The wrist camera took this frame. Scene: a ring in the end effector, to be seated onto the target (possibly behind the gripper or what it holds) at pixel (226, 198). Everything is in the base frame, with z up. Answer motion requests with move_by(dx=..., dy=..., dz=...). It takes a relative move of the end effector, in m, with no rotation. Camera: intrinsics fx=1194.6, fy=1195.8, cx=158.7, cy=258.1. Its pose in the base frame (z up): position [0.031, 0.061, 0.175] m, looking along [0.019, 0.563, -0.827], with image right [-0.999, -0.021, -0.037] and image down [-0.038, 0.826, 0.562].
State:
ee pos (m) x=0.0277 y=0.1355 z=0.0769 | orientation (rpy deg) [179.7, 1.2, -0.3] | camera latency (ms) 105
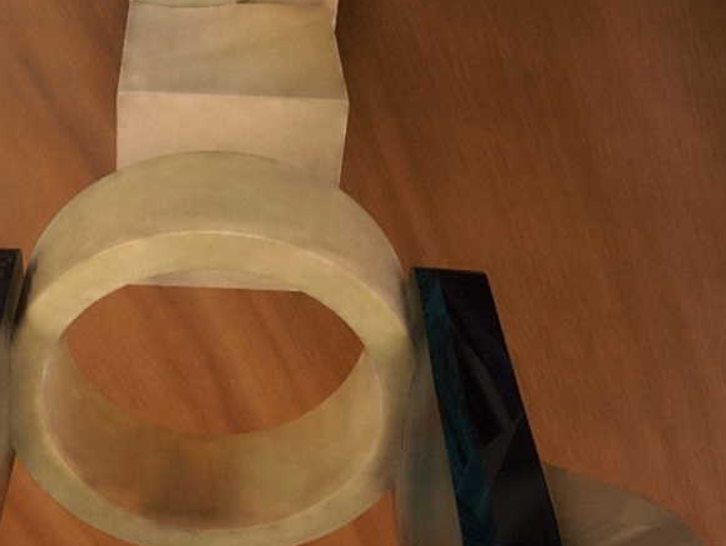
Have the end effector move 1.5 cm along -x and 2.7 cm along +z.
move_by(dx=-0.0150, dy=0.0000, dz=0.0270)
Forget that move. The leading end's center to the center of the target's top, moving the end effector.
move_by(dx=-0.0018, dy=0.0030, dz=-0.0288)
